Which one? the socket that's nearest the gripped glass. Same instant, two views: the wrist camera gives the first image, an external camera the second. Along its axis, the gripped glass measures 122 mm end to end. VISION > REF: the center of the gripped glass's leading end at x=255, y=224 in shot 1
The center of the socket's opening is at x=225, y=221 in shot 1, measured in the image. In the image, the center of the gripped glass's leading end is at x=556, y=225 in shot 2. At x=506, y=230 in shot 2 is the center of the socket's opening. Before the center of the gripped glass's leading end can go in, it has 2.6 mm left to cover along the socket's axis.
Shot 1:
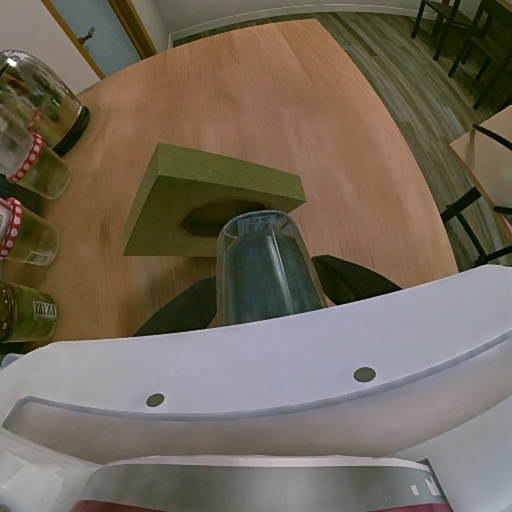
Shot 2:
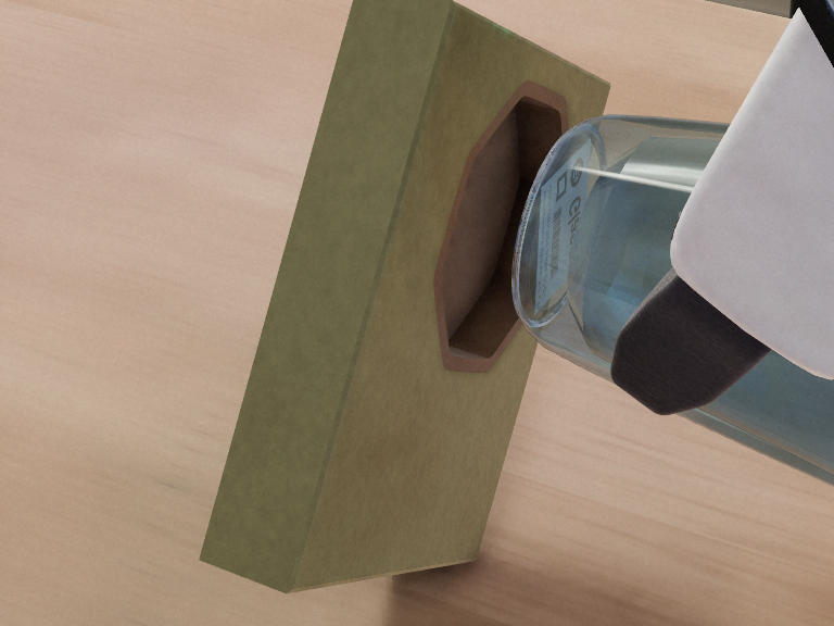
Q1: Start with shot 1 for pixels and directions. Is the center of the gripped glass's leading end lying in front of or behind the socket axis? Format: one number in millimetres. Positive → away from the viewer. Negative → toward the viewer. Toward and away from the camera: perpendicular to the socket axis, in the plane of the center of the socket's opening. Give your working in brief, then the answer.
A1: Shot 1: leading end at x=255, y=224, socket at x=225, y=221
Shot 2: leading end at x=556, y=225, socket at x=506, y=230
Let g be the gap along the axis, d the offset away from shot 1's camera, and s the offset to the right in shot 1
s ≈ 19.9 mm
In shot 1 it looks 5.7 mm out along the axis: 0.92 g + 0.4 d - 0.03 s = 5.7
In shot 2 it looks -4.3 mm across the axis (down is positive): 0.8 d - 0.6 s = -4.3
Solving: g = 2.7 mm, d = 9.5 mm
Answer: 9.5
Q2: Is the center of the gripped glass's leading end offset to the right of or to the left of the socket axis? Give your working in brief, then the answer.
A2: Leading end at x=255, y=224, socket at x=225, y=221
Gap along the axis ≈ 2.6 mm
Pushed straight in, it lands at x=254, y=221
Its miss has a component of 29.3 px to the right
Scale that way ≈ 1.47 px/mm
Offset = 29.3 / 1.47 = 19.9 mm
Answer: right
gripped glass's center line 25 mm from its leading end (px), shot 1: x=262, y=259
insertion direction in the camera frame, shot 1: [-0.18, -0.95, 0.25]
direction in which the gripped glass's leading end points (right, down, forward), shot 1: [-0.19, -0.95, 0.25]
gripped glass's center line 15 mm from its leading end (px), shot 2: x=618, y=242
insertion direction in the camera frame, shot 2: [-0.88, -0.27, 0.40]
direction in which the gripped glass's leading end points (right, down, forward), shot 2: [-0.88, -0.28, 0.39]
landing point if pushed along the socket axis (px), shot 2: x=545, y=222
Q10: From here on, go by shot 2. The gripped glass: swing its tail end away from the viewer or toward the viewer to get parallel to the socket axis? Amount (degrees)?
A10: 1° toward
